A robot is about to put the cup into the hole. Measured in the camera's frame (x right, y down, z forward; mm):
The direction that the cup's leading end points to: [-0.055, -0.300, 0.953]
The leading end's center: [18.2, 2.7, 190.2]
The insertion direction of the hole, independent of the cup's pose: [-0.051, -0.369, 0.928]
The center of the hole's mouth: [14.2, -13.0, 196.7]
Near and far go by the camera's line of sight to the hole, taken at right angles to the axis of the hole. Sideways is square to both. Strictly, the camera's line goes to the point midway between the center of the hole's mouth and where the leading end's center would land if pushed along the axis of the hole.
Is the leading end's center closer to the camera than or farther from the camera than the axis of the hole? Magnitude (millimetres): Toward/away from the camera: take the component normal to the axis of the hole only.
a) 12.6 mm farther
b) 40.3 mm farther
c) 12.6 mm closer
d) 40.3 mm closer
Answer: a

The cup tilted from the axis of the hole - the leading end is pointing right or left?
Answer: Left

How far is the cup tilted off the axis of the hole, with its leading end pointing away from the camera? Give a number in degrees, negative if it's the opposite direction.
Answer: 4
